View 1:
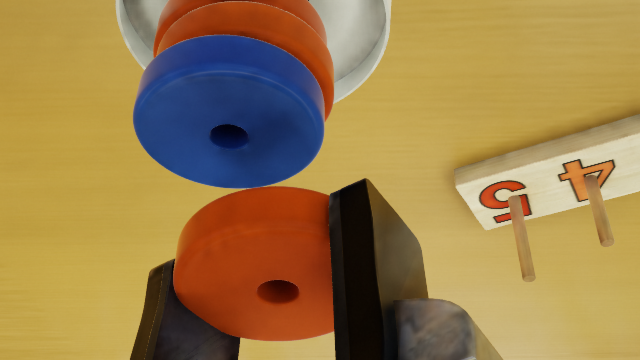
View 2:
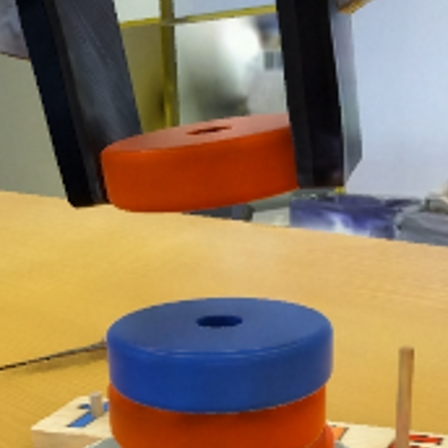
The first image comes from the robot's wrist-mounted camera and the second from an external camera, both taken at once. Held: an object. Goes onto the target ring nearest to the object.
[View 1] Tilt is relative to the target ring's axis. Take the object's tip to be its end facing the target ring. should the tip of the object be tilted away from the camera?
no

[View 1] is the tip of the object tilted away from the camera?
yes

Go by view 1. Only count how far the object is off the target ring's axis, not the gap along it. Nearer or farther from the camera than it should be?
farther

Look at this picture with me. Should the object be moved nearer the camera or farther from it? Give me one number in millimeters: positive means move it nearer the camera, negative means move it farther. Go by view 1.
+8 mm

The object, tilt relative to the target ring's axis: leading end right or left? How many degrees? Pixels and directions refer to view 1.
Left, 0.9°

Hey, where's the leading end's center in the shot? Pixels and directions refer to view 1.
(278, 248)

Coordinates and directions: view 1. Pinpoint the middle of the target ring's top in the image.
(229, 137)

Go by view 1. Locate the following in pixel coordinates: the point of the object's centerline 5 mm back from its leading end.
(278, 270)

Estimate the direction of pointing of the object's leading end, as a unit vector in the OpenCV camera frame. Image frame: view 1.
[-0.03, -0.73, 0.68]

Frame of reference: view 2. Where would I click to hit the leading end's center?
(218, 189)

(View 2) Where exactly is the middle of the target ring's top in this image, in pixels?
(218, 320)

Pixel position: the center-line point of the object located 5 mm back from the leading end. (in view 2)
(214, 159)

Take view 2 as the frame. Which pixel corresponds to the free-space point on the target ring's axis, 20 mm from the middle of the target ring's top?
(213, 197)

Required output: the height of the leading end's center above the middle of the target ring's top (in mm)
20 mm

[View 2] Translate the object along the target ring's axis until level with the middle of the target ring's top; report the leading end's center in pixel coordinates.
(223, 301)

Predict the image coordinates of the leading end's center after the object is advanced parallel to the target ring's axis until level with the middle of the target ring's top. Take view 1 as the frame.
(282, 165)
